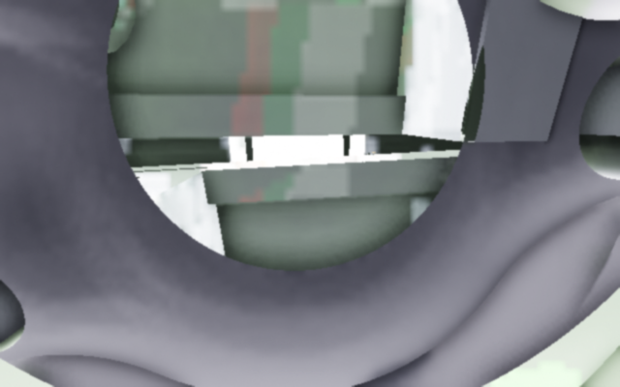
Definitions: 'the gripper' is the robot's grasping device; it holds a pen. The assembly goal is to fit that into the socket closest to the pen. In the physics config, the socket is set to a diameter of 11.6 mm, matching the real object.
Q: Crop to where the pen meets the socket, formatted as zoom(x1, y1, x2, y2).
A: zoom(250, 90, 350, 190)
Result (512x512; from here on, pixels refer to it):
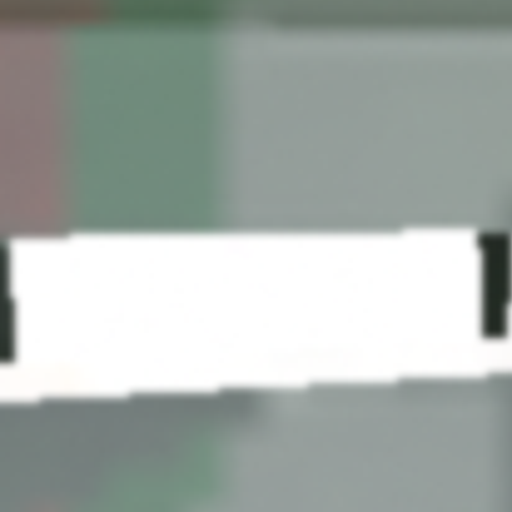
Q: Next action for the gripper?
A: Tilt the pen's tail end 8° to the far side, pivoting on its leading end. Shift the pen 9 mm right and 4 mm to the far side. Then slide it straight in.
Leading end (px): (235, 238)
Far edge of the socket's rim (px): (314, 248)
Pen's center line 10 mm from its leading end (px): (239, 311)
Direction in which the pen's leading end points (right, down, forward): [-0.07, -0.90, 0.42]
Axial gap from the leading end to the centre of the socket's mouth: 4 mm
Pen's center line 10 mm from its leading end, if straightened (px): (239, 318)
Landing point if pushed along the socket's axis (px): (234, 207)
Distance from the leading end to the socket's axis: 10 mm
